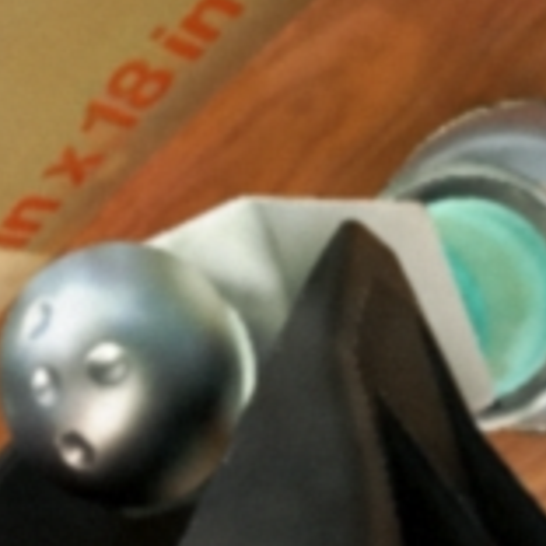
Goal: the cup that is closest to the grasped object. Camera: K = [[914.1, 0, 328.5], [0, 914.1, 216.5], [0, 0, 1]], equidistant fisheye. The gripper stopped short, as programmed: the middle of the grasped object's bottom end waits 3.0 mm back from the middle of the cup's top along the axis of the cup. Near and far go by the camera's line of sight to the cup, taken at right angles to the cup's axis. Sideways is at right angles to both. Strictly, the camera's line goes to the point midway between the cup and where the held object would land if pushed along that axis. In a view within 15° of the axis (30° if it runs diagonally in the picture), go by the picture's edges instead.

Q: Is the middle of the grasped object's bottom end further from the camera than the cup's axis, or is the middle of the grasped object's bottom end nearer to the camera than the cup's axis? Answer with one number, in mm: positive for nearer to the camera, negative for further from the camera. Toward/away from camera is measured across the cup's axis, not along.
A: -0.1
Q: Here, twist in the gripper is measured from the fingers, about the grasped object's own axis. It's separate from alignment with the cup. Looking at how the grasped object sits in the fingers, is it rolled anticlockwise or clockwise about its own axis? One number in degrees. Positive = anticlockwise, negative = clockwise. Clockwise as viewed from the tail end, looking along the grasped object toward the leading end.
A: -1.4
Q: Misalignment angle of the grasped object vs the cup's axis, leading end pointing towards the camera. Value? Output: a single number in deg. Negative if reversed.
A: +0.1
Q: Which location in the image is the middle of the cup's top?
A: (373, 333)
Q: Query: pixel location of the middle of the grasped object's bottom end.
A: (367, 336)
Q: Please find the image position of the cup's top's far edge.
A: (278, 366)
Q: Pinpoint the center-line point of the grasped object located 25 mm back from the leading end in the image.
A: (306, 346)
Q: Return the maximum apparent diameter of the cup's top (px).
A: 222 px
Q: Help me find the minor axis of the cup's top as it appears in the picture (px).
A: 206 px
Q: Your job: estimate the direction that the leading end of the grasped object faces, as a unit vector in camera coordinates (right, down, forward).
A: [0.39, 0.06, 0.92]
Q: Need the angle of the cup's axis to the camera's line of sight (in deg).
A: 19.8 degrees
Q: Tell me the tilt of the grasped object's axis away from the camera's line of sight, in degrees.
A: 20.6 degrees
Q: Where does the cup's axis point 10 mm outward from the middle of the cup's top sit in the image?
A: (353, 340)
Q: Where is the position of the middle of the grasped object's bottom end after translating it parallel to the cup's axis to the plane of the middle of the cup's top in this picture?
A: (373, 334)
